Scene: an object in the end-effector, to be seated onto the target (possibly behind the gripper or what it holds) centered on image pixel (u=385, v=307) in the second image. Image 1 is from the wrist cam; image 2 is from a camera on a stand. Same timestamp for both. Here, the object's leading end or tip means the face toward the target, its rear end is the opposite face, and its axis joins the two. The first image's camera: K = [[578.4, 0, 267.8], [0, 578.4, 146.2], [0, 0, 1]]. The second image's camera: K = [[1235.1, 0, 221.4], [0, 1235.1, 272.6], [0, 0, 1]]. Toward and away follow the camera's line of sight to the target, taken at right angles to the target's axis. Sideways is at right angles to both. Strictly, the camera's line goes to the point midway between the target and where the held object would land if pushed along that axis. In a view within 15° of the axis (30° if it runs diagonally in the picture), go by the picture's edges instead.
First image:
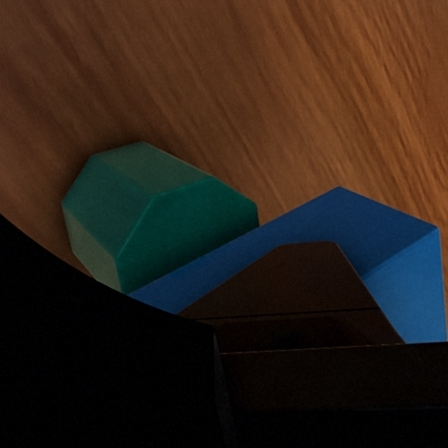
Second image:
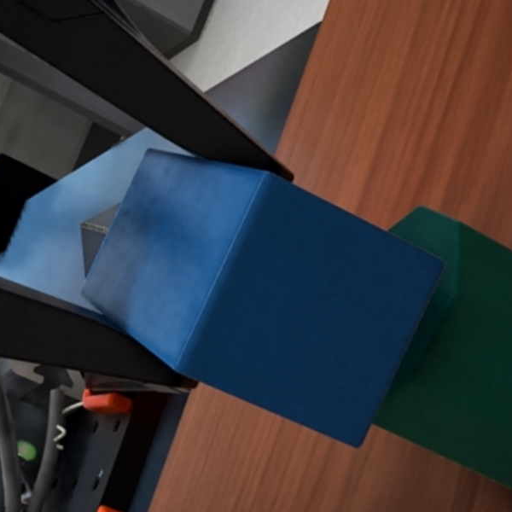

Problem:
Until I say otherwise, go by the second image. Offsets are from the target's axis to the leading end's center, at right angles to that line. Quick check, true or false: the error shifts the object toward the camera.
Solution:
True

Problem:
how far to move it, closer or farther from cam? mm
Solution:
farther, 3.9 mm

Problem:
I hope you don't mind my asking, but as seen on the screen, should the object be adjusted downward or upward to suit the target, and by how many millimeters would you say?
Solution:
Upward, 6.1 mm
